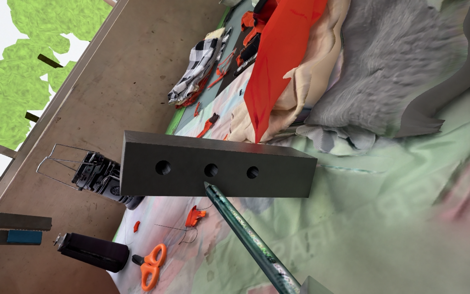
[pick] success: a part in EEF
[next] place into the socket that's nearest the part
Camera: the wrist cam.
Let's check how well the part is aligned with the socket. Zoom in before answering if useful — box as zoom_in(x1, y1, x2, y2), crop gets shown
zoom_in(140, 120, 240, 220)
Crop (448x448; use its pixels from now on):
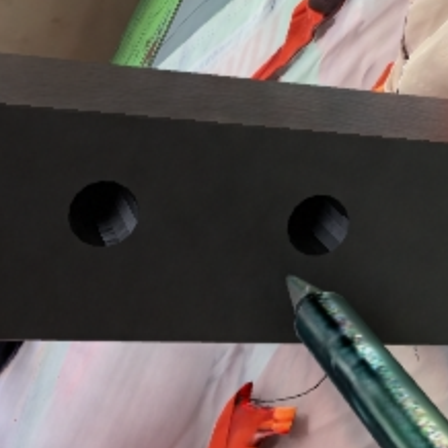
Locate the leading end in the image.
(287, 275)
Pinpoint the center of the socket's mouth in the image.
(318, 225)
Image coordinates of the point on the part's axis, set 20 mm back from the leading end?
(335, 335)
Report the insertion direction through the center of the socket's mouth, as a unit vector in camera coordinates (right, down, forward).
[-0.38, -0.24, 0.89]
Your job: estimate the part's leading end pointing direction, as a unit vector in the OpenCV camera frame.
[-0.44, -0.33, 0.84]
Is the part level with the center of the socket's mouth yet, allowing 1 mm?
Yes
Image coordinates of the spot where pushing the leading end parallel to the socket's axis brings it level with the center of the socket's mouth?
(287, 274)
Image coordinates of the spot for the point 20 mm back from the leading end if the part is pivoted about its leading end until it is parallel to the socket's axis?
(326, 324)
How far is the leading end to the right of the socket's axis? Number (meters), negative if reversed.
-0.0052
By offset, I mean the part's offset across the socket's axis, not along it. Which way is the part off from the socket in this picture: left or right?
left
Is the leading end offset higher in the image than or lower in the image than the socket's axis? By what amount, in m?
0.0075 m lower
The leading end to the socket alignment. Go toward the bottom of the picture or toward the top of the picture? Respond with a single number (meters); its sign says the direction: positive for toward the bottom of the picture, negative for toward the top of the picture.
-0.0075
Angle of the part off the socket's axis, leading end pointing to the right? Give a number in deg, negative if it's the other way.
-4
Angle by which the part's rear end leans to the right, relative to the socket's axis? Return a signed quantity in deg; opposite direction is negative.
4
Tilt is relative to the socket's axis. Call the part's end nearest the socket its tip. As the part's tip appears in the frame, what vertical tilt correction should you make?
Tip tilted down
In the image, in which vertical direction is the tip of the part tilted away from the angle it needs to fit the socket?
Up
